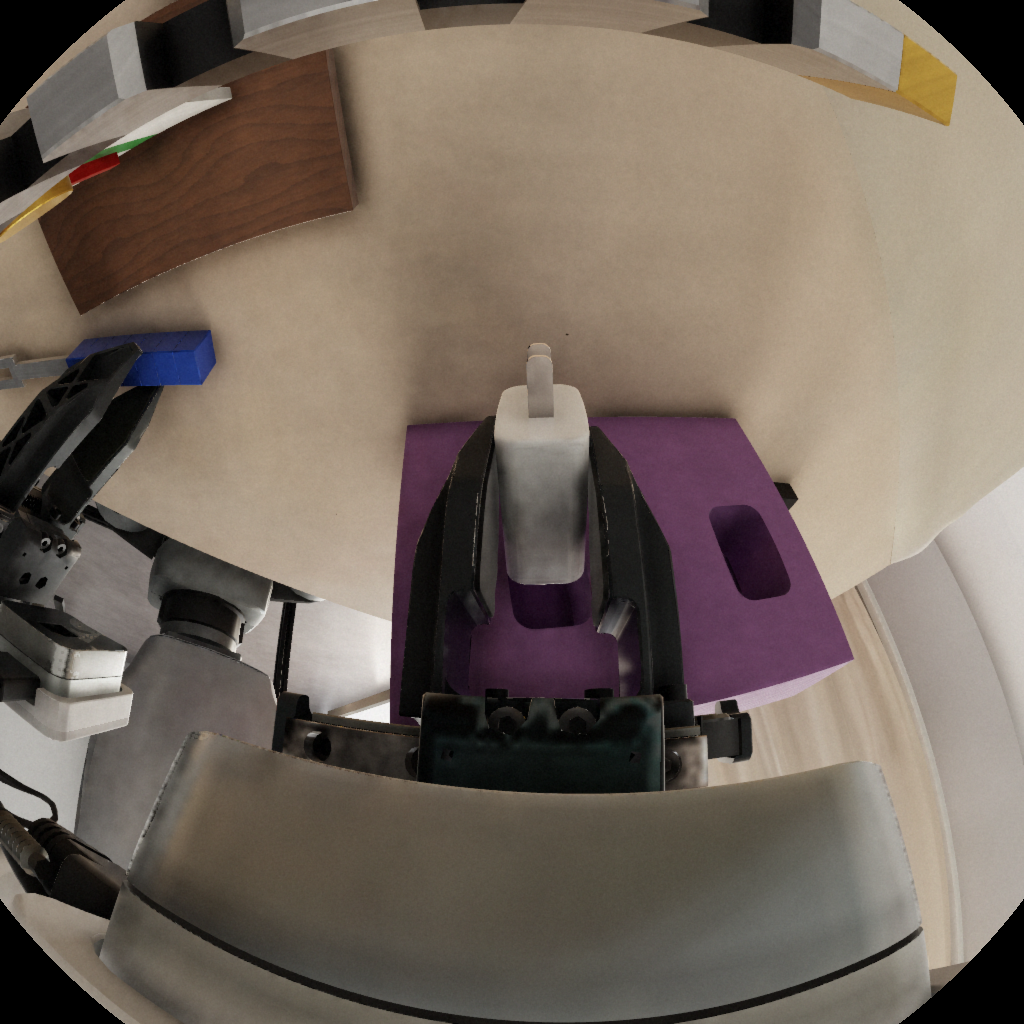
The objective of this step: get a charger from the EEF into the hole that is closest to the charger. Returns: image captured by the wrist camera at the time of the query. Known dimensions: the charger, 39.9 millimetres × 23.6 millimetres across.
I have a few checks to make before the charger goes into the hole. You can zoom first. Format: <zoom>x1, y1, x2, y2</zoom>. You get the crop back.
<zoom>280, 290, 760, 770</zoom>
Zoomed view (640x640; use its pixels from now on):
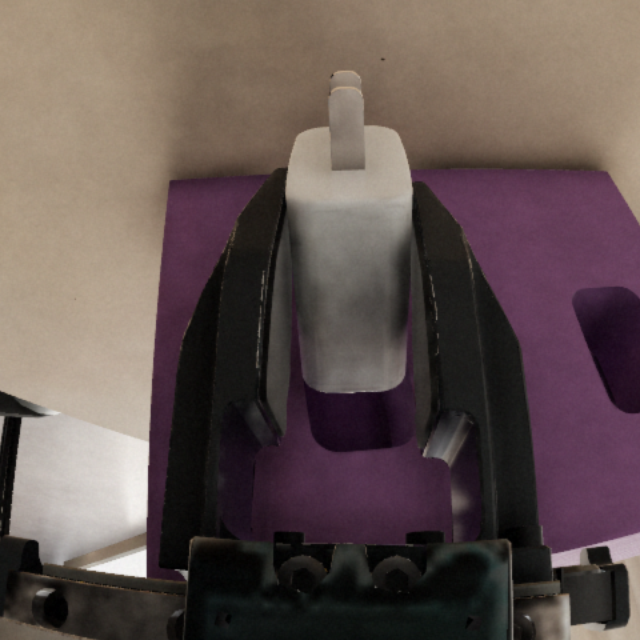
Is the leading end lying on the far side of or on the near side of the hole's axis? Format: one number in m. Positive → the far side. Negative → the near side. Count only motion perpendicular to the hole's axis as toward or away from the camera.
+0.0034
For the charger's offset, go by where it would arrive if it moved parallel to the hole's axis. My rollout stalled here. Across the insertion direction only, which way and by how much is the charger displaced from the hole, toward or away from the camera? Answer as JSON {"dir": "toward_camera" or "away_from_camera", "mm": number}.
{"dir": "away_from_camera", "mm": 3.4}
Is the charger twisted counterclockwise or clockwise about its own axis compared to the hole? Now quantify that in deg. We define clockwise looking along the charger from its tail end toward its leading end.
clockwise, 8°
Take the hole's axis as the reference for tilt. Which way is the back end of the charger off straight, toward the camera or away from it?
Away from the camera, by 16°.
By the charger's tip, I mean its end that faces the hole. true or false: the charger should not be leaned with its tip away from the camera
false
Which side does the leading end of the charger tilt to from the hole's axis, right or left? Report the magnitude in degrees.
right, 8°
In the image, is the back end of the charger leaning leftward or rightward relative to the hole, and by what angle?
Leftward, 8°
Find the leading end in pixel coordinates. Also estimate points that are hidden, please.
(353, 335)
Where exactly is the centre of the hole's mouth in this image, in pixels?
(356, 371)
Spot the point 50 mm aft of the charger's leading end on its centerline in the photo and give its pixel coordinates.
(346, 132)
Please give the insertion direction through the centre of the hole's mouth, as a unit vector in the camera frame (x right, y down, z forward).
[-0.03, 0.62, 0.78]
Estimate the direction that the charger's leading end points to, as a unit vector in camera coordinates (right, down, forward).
[0.06, 0.82, 0.57]
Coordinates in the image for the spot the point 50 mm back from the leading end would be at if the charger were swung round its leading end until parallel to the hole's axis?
(376, 171)
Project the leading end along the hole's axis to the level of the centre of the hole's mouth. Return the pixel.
(349, 358)
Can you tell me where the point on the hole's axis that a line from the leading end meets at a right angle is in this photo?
(360, 348)
